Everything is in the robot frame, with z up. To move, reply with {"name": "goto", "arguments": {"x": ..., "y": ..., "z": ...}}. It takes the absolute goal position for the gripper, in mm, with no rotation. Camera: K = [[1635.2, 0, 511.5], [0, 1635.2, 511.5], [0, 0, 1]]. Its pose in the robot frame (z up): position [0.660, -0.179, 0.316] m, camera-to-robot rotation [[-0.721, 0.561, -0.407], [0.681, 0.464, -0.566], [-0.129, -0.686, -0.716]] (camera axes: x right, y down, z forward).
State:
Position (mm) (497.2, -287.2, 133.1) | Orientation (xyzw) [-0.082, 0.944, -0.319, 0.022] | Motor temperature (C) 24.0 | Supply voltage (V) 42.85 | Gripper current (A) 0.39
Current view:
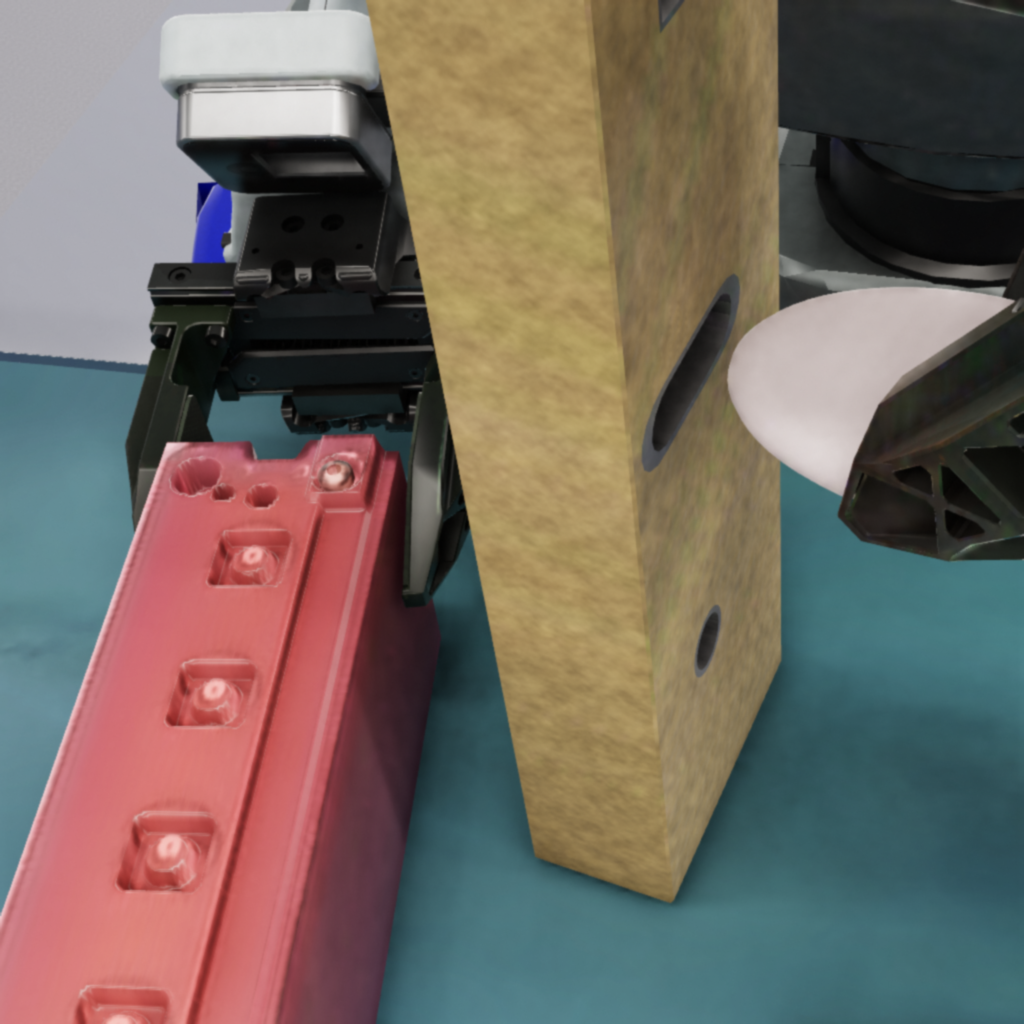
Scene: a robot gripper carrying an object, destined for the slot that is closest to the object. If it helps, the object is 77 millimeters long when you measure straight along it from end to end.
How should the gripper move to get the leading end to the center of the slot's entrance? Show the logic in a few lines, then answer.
Now at (497.2, -287.2, 133.1)
Move by (8.1, -4.1, -2.9)
x: 497.2 + 8.1 = 505.3
y: -287.2 - 4.1 = -291.3
z: 133.1 - 2.9 = 130.2
Final answer: {"name": "goto", "arguments": {"x": 505.3, "y": -291.3, "z": 130.2}}
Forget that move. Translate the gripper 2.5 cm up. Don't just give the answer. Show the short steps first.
Now at (497.2, -287.2, 133.1)
Move by (0.0, 0.0, 25.0)
x: 497.2 + 0.0 = 497.2
y: -287.2 + 0.0 = -287.2
z: 133.1 + 25.0 = 158.1
Final answer: {"name": "goto", "arguments": {"x": 497.2, "y": -287.2, "z": 158.1}}
